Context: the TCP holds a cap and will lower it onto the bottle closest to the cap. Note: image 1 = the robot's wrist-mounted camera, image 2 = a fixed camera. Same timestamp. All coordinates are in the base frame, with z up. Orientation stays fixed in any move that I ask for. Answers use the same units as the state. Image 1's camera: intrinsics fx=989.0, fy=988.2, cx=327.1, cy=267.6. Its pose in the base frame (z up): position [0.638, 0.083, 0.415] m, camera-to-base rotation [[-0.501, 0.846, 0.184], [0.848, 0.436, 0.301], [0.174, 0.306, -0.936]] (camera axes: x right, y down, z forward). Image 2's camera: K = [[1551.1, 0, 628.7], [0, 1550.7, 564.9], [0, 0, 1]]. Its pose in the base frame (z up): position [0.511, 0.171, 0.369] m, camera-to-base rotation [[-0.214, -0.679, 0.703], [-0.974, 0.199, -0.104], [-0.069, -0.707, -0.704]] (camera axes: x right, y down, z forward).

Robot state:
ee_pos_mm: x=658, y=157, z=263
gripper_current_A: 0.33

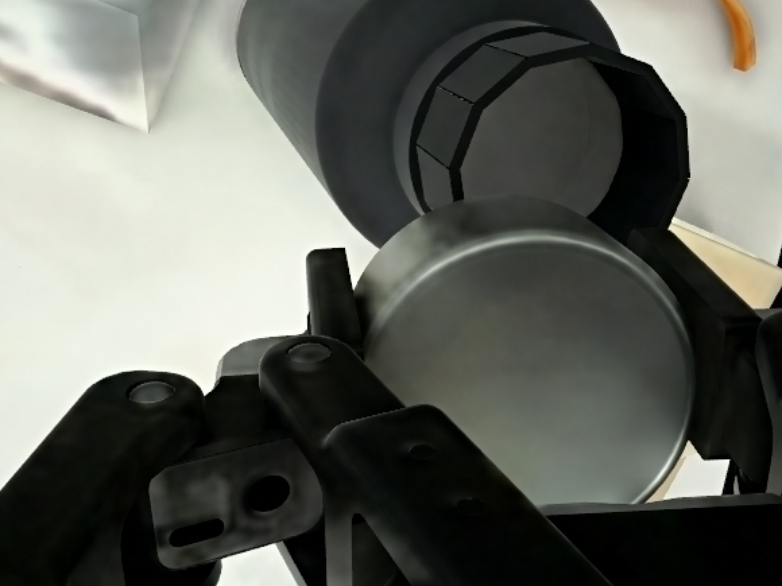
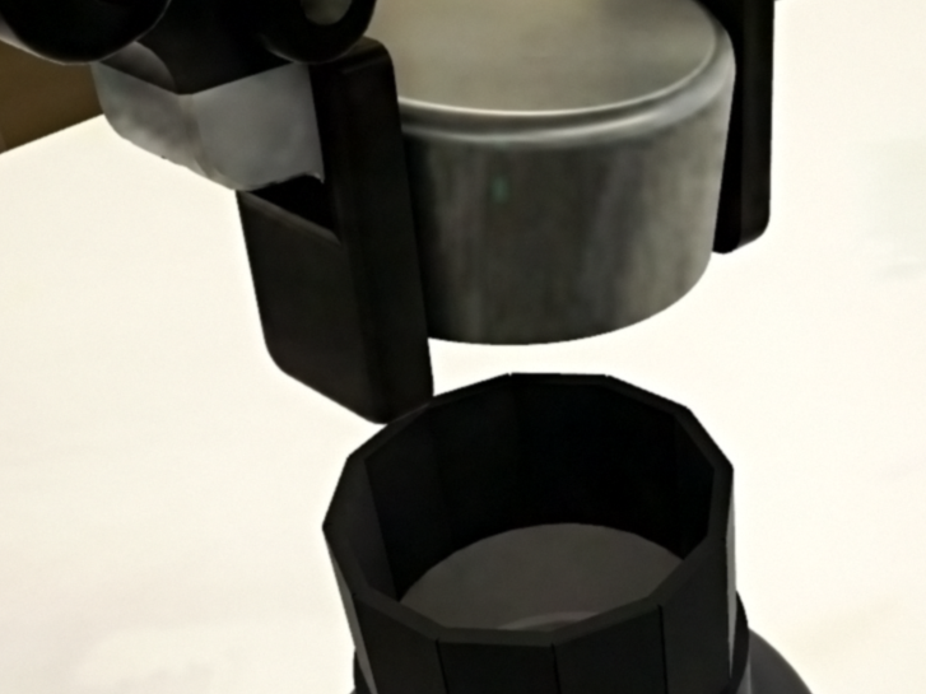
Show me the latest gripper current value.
0.33 A
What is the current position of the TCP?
x=658, y=157, z=263
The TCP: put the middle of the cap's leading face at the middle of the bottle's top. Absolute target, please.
x=628, y=160, z=249
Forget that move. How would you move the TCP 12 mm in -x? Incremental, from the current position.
x=-12, y=0, z=0
